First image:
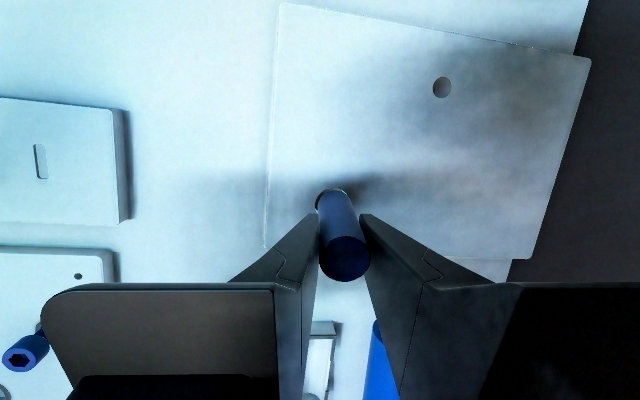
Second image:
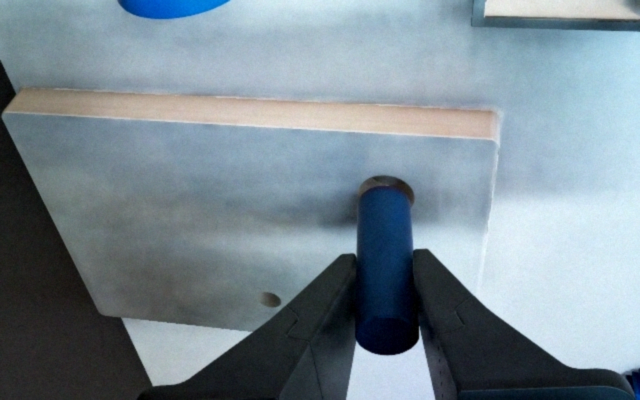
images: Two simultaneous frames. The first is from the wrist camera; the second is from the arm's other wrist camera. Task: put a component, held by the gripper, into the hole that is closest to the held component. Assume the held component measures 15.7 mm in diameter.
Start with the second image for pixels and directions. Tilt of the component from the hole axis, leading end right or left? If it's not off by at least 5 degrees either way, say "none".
left
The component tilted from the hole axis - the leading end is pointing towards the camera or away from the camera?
away
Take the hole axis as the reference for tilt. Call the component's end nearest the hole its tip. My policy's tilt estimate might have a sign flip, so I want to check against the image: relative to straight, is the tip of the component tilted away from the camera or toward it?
The tip is tilted away from the camera.
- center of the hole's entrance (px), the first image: [332, 205]
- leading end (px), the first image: [334, 206]
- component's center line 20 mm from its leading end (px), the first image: [337, 223]
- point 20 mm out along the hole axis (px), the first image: [342, 218]
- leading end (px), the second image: [383, 204]
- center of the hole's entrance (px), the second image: [385, 196]
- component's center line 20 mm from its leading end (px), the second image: [385, 252]
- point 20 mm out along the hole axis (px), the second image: [377, 246]
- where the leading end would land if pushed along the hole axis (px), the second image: [384, 197]
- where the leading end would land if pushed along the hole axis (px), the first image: [333, 204]
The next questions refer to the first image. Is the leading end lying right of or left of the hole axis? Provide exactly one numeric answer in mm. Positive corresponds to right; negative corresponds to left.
0.3
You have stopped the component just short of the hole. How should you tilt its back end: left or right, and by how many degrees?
Right, 8°
